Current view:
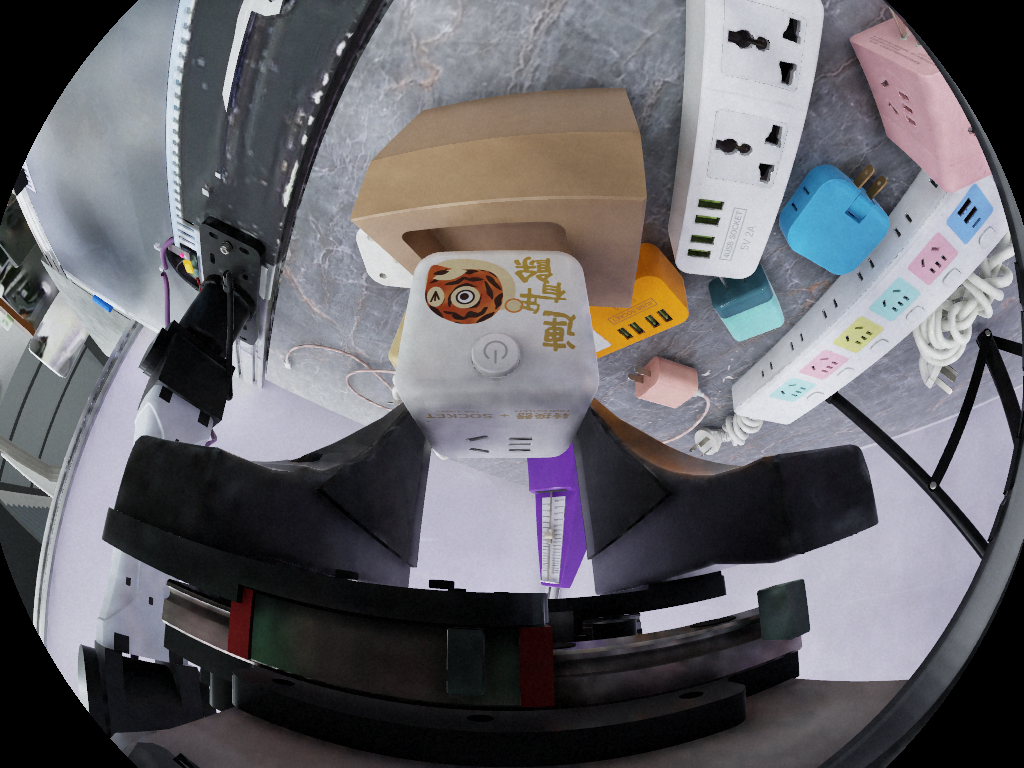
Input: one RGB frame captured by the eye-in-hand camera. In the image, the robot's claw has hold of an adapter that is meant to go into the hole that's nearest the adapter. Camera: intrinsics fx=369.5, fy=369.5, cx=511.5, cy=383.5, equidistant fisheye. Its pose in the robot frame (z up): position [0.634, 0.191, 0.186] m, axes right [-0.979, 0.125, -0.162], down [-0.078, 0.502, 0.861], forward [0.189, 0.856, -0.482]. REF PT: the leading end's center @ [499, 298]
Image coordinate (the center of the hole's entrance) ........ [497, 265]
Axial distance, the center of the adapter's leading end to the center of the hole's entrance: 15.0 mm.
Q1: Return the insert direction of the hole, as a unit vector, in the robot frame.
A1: [0.00, -0.36, -0.93]

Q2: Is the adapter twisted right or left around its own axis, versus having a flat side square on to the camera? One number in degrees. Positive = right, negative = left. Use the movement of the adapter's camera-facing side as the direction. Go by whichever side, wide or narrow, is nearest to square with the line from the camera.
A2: -2

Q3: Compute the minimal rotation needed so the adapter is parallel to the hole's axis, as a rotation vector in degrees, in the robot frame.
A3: [-17, 9, -3]

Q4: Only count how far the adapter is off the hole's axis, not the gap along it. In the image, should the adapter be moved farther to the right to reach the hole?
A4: No

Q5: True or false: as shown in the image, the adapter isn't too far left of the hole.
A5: True

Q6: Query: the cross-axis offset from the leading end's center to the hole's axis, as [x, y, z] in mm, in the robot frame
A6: [3.0, 0.5, -0.2]

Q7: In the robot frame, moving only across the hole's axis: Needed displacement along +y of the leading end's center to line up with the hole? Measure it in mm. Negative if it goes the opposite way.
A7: 0.5

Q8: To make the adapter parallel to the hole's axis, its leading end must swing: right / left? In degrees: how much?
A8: 5° right

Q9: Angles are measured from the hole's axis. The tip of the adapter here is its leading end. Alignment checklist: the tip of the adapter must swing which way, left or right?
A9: right

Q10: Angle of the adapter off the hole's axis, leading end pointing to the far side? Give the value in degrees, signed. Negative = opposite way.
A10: 19

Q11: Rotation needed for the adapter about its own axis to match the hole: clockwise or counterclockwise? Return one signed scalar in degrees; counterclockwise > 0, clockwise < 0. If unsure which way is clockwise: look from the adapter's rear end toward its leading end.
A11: 13

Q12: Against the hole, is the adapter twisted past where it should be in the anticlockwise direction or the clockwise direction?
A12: clockwise

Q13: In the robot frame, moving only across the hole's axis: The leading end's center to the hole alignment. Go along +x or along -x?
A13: +x

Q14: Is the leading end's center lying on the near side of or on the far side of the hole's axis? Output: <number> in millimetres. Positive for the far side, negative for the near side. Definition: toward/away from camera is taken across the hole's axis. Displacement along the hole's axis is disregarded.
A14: -1.3

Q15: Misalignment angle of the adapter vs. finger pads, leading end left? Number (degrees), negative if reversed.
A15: 0

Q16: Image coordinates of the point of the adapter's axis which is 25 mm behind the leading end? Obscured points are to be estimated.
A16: [499, 351]

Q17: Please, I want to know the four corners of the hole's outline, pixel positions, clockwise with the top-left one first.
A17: [395, 232], [563, 221], [578, 296], [456, 294]

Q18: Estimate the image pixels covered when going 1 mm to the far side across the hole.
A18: 1.1

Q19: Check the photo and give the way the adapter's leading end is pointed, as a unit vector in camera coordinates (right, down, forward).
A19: [-0.01, -0.89, 0.45]

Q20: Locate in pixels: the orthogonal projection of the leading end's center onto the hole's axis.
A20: [493, 298]

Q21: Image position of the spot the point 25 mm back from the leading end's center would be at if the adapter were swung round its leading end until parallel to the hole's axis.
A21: [492, 358]

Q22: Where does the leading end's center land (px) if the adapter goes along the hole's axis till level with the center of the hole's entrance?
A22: [504, 265]
